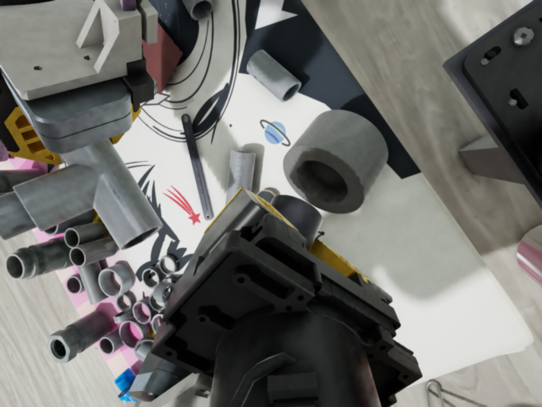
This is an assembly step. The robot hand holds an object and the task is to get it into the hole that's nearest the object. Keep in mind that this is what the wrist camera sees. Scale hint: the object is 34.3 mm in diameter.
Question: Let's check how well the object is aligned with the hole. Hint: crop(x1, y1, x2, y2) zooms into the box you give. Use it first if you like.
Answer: crop(270, 110, 390, 230)
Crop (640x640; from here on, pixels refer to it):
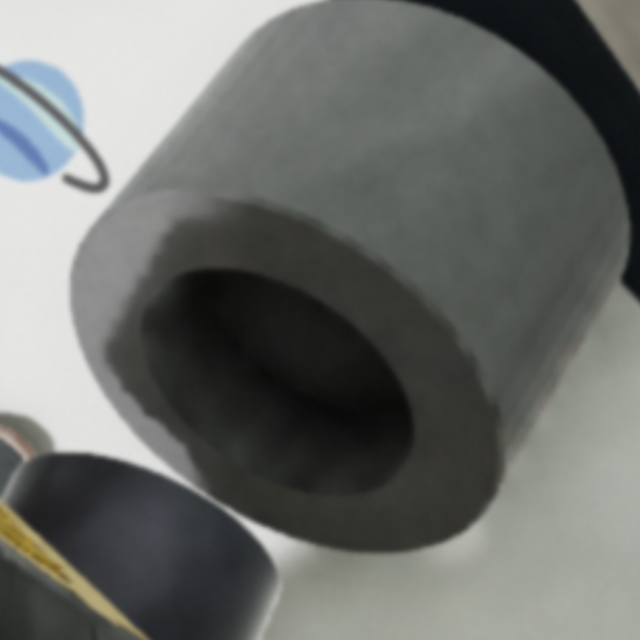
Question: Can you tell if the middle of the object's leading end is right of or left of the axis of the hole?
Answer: left
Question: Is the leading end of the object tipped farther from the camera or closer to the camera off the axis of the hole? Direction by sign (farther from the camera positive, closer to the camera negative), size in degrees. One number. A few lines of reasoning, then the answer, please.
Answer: Leading end at (145, 536)
10 mm back along its center line: (111, 607)
If it were straight, that would be at (101, 597)
The difference has a component of 3.6 px farther from the camera
At about 4.0 px/mm, that's 3.6 / 4.0 = 0.9 mm
Its rear end leans asin(0.9 / 10) = 5° that way, so its leading end points closer to the camera
Answer: -5
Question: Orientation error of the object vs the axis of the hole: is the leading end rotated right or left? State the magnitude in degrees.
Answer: left, 9°
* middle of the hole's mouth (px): (272, 387)
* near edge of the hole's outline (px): (329, 306)
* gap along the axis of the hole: 28.4 mm
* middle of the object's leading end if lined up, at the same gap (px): (161, 547)
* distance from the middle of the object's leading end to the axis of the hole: 2.4 mm
